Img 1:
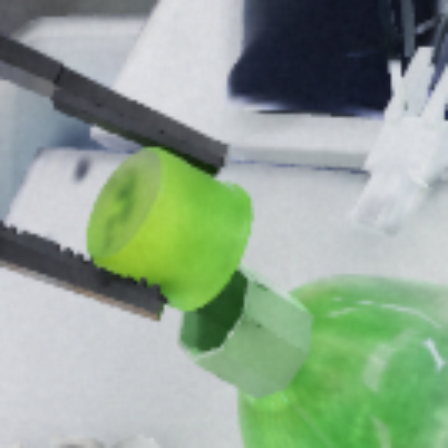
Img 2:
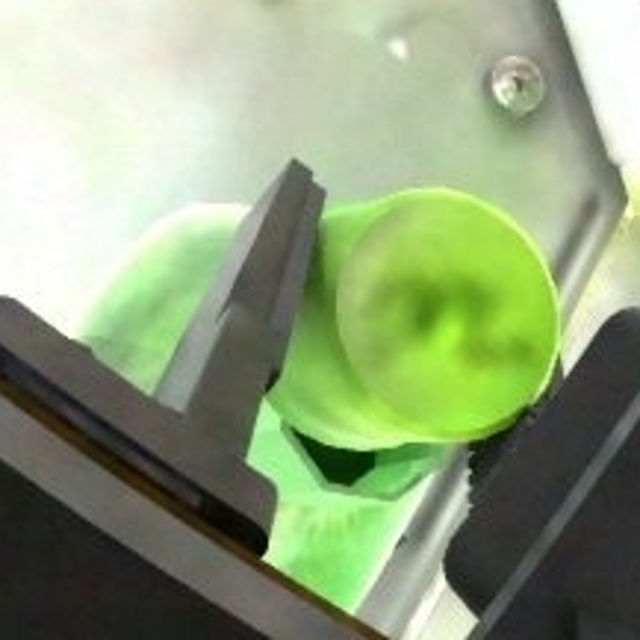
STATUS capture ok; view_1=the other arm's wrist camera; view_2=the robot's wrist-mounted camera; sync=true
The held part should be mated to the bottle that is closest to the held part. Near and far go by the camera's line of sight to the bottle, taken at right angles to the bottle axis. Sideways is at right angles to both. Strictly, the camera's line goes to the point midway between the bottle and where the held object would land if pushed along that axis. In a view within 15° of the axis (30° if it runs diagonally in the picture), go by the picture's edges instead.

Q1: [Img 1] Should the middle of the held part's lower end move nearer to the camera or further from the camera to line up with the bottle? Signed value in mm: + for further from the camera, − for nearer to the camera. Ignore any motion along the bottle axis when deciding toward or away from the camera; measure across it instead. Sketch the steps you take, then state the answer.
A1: Img 1: leading end at [208, 248], bottle at [213, 309]
Img 2: leading end at [356, 326], bottle at [371, 408]
Let g be the gap along the axis, d the offset away from img 1's camera, and s the offset downward in img 1
s ≈ -13.3 mm
In img 1 it looks 10.4 mm out along the axis: 0.8 g + 0.6 d + 0.01 s = 10.4
In img 2 it looks 1.0 mm out along the axis: 0.38 g - 0.8 d + 0.47 s = 1.0
Solving: g = 14.7 mm, d = -2.1 mm
Answer: 2.1

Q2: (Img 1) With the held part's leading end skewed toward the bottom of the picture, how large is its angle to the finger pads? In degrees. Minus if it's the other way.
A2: 0
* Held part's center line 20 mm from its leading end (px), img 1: [161, 218]
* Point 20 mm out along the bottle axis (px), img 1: [167, 281]
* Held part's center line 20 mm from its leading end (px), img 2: [407, 308]
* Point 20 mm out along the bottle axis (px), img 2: [421, 395]
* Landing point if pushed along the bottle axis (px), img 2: [323, 340]
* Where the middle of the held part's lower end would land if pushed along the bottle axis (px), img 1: [241, 269]

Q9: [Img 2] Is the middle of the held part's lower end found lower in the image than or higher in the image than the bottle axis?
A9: Higher

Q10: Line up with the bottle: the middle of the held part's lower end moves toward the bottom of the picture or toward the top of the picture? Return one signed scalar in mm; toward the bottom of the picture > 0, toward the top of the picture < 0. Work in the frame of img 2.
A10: 12.8
